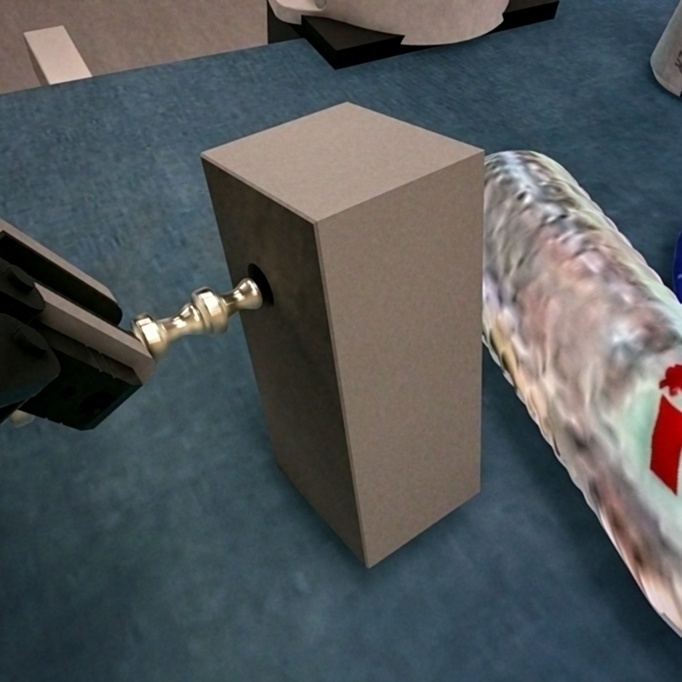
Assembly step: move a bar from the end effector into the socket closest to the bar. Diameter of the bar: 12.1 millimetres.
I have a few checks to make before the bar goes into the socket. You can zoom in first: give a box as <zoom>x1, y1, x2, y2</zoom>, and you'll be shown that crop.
<zoom>80, 170, 300, 390</zoom>
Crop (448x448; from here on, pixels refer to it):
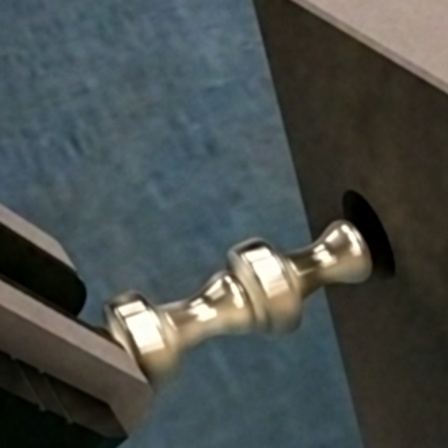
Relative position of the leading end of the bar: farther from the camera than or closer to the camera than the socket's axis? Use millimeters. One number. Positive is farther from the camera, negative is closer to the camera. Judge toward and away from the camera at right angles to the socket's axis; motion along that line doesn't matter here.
-5
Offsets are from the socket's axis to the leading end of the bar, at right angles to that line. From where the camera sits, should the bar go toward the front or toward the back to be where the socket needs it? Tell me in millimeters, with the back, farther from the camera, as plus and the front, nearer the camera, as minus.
+5 mm
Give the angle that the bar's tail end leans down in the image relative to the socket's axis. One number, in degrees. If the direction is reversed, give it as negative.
-0.5
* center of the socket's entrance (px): (368, 236)
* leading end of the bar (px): (362, 245)
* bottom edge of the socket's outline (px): (389, 282)
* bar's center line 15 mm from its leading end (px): (253, 293)
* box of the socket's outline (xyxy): [342, 189, 395, 282]
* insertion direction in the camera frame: [0.81, -0.42, 0.40]
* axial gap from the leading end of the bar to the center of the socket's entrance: 3 mm
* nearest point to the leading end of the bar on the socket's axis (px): (347, 246)
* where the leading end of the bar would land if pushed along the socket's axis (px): (383, 236)
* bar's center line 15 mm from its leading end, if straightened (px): (253, 294)
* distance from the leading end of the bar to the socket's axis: 5 mm
